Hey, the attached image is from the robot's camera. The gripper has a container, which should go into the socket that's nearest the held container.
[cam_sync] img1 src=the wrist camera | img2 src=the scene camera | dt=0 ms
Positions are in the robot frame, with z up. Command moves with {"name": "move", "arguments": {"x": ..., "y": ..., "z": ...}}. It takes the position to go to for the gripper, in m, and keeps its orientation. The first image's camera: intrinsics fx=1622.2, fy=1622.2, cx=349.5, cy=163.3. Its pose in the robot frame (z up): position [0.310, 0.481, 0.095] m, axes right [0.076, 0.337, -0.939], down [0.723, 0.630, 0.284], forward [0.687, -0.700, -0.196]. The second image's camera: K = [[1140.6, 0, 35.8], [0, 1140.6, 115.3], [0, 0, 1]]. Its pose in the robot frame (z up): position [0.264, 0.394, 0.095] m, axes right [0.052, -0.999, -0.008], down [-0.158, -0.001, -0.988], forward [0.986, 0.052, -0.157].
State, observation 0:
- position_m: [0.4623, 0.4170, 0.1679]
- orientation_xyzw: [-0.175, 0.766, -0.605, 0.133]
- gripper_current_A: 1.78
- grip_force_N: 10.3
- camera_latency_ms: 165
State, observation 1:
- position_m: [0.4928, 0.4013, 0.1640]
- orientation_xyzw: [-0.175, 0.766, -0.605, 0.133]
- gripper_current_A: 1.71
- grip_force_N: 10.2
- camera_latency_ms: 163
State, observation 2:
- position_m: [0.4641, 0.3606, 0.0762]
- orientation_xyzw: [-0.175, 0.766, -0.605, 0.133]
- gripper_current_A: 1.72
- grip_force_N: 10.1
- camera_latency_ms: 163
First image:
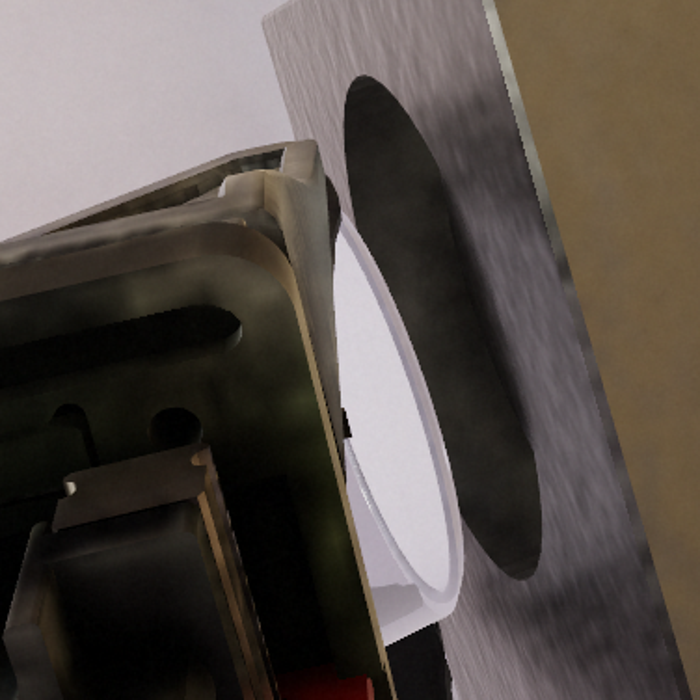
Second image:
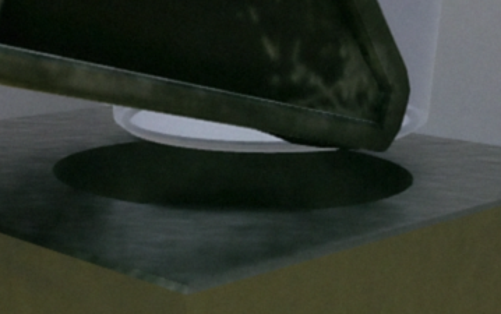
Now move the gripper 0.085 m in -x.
{"name": "move", "arguments": {"x": 0.3791, "y": 0.3606, "z": 0.0762}}

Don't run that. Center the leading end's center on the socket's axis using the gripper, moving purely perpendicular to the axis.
{"name": "move", "arguments": {"x": 0.4445, "y": 0.3694, "z": 0.0762}}

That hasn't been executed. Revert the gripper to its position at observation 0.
{"name": "move", "arguments": {"x": 0.4623, "y": 0.4170, "z": 0.1679}}
